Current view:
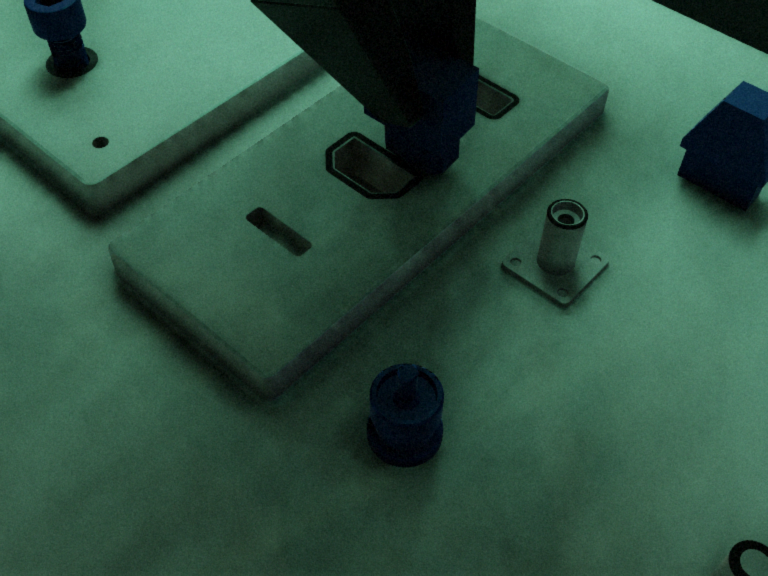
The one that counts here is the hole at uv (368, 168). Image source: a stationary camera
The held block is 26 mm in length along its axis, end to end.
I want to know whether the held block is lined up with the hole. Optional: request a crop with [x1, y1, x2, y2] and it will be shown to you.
[300, 0, 600, 300]
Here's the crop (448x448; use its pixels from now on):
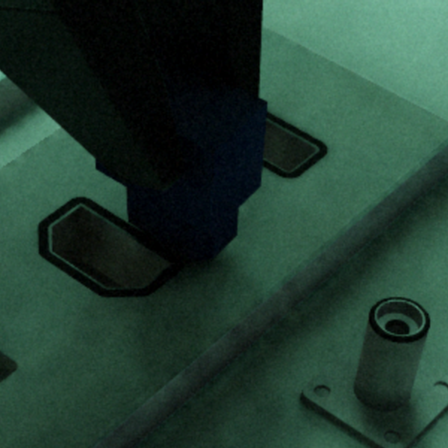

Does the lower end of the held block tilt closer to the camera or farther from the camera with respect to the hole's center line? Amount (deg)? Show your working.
If it were straight, the held block would be seen about 47° from end-on
It's seen about 42° from end-on
Its upper end leans 47 - 42 = 5° closer to the camera, so its lower end points farther from the camera
Answer: Farther, 5°

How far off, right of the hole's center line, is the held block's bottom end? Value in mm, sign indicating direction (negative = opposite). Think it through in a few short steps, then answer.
Lower end at (177, 225), hole at (102, 250)
Gap along the axis ≈ 2.6 mm
Pushed straight in, it lands at (176, 237)
Its miss has a component of 73.8 px right
Scale that way ≈ 6.58 px/mm
Offset = 73.8 / 6.58 = 11.2 mm
Answer: 11.2

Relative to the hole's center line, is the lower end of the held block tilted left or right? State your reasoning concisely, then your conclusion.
Lower end at (177, 225)
20 mm back along its center line: (178, 127)
If it were straight, that would be at (182, 119)
The difference has a component of 4.8 px left
At about 7.19 px/mm, that's 4.8 / 7.19 = 0.7 mm
Its upper end leans asin(0.7 / 20) = 2° that way, so its lower end points right
Answer: Right

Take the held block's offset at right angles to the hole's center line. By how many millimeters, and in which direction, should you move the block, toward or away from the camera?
3.2 mm toward the camera

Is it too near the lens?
No

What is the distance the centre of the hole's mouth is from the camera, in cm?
20.5 cm

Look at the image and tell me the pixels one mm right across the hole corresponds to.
6.6

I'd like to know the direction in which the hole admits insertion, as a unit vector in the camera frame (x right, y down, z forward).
[-0.01, 0.62, 0.79]

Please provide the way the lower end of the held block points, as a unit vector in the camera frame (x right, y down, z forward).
[0.03, 0.55, 0.83]

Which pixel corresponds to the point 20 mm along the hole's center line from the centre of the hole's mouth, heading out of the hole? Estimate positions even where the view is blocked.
(101, 147)
